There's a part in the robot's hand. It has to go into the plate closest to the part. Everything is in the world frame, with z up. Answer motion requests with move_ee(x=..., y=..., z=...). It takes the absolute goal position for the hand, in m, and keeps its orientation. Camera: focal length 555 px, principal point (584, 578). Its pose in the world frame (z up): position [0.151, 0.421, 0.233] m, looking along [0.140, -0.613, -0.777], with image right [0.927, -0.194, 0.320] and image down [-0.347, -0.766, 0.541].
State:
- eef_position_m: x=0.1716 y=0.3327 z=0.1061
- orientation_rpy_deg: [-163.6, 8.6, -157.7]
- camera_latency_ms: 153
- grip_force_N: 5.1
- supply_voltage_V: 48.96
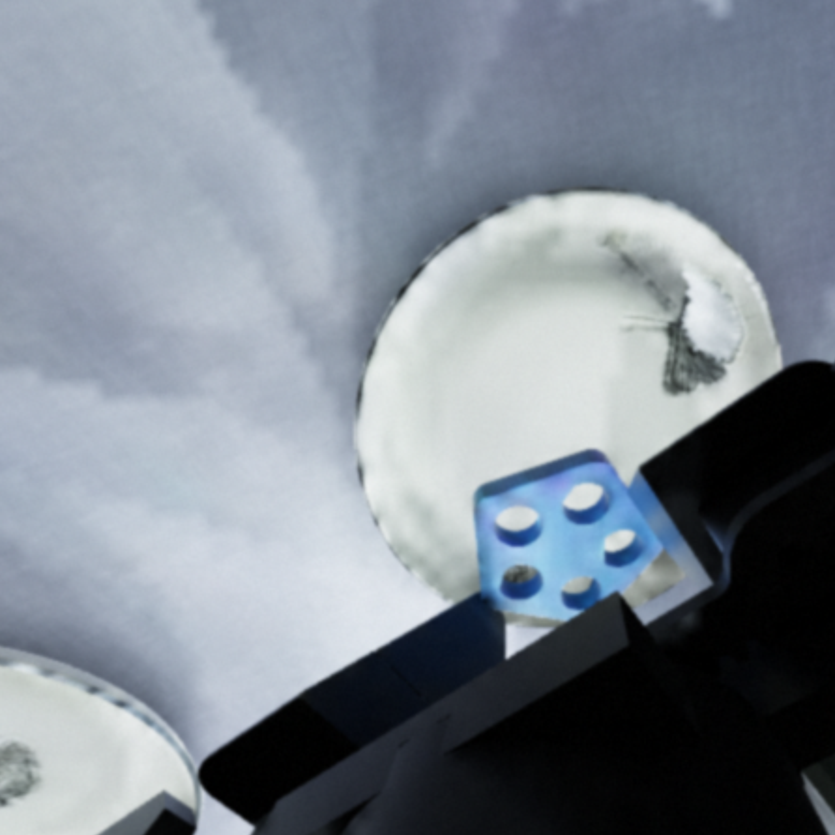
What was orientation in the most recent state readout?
[-163.6, 8.6, -157.7]

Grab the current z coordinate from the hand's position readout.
0.1061

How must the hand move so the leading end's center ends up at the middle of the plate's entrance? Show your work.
Now at x=0.1716 y=0.3327 z=0.1061
Move by x=0.0320 y=-0.0149 z=-0.0721
x: 0.1716 + 0.0320 = 0.2036
y: 0.3327 - 0.0149 = 0.3178
z: 0.1061 - 0.0721 = 0.0340
So: move_ee(x=0.2036, y=0.3178, z=0.0340)

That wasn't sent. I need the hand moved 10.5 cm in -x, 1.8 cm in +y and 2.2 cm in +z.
move_ee(x=0.0666, y=0.3507, z=0.1281)
